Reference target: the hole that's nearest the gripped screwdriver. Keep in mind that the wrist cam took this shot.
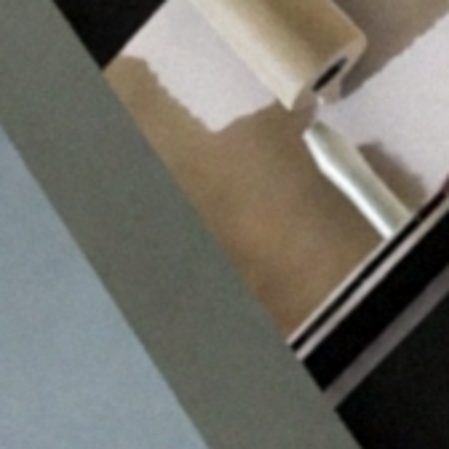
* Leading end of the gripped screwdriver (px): (311, 128)
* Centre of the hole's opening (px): (329, 74)
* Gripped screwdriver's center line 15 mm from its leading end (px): (387, 214)
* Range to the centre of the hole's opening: 13.2 cm
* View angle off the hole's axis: 78°
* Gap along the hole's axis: 2.5 mm
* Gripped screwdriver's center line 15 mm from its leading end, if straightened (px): (388, 213)
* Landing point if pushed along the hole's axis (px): (299, 115)
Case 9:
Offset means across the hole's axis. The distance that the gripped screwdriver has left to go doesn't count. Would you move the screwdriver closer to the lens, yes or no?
Yes
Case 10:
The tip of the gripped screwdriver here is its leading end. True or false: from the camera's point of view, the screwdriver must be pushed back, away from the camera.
False
